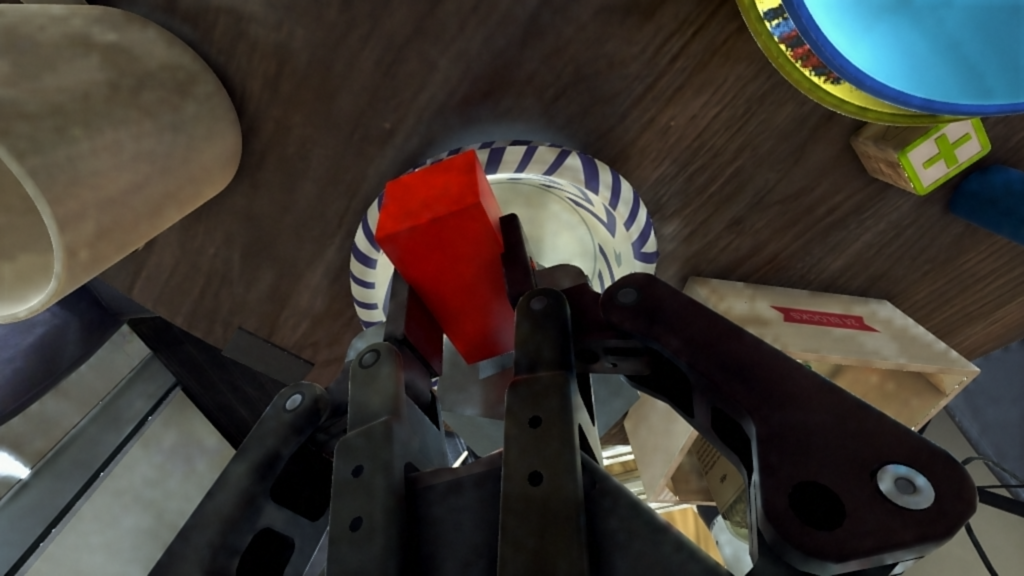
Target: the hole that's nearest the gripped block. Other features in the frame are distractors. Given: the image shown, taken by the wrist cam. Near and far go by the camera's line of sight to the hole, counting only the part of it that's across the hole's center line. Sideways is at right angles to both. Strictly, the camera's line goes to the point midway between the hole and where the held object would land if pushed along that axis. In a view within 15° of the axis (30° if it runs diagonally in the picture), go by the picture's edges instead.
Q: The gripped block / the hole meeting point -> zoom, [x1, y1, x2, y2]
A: [340, 130, 700, 490]
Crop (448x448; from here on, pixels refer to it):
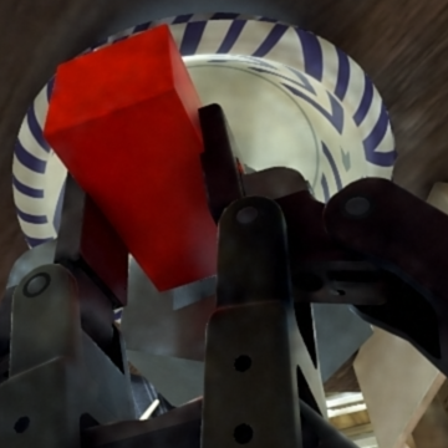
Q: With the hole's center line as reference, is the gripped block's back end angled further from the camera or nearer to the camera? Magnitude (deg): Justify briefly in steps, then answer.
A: If it were straight, the gripped block would be seen about 57° from end-on
It's seen about 44° from end-on
Its back end leans 57 - 44 = 13° nearer to the camera, so its leading end points further from the camera
Answer: Nearer, 13°
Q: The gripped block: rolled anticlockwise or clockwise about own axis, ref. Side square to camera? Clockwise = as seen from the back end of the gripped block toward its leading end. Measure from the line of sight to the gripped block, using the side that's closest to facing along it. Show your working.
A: Across its leading end, its midline runs from (156, 255) to (249, 225)
Square to the camera, that would run from (159, 265) to (245, 215)
So it's rolled about 17° clockwise
Answer: Clockwise
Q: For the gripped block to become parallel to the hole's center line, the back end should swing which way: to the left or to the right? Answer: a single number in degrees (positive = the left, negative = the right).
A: 4
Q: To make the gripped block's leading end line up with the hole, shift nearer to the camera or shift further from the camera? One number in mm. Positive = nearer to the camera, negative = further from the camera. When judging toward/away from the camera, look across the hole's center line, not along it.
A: -1.8
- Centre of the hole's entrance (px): (216, 258)
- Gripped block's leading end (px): (202, 240)
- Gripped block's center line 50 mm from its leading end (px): (128, 110)
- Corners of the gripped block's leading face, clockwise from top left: (155, 220), (242, 191), (258, 264), (158, 294)
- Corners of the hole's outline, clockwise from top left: (175, 246), (255, 210), (265, 272), (171, 311)
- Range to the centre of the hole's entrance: 16.2 cm
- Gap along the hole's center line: 9.4 mm
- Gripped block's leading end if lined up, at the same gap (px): (201, 237)
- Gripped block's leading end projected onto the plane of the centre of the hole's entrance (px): (217, 261)
